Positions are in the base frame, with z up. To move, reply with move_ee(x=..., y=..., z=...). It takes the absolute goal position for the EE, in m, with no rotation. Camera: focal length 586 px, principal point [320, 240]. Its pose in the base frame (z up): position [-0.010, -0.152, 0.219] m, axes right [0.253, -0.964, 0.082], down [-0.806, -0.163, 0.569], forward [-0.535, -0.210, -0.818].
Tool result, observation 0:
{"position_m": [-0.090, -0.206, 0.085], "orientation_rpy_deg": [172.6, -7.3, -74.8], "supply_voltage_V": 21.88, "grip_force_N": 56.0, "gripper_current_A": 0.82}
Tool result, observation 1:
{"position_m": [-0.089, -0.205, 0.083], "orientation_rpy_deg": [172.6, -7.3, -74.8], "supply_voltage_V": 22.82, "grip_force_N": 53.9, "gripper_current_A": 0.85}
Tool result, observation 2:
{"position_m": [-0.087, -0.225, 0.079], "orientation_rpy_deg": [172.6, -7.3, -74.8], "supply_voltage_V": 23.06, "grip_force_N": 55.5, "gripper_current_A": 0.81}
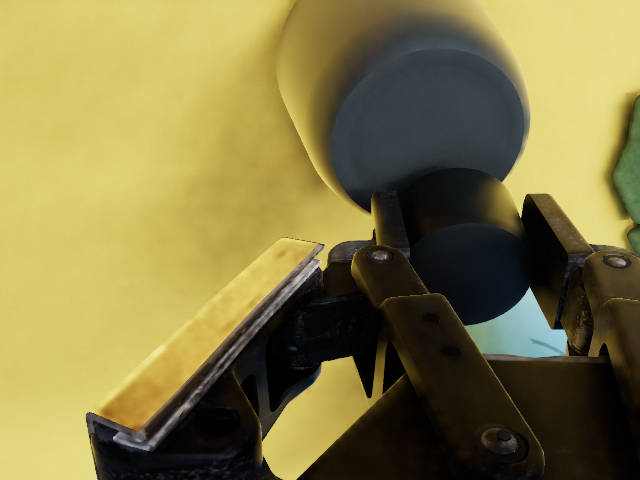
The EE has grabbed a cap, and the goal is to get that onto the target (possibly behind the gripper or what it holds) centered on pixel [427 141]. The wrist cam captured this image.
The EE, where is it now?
[-0.087, -0.225, 0.079]

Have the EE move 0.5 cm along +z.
move_ee(x=-0.087, y=-0.225, z=0.084)

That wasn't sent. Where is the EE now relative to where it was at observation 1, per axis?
[0.002, -0.020, -0.004]
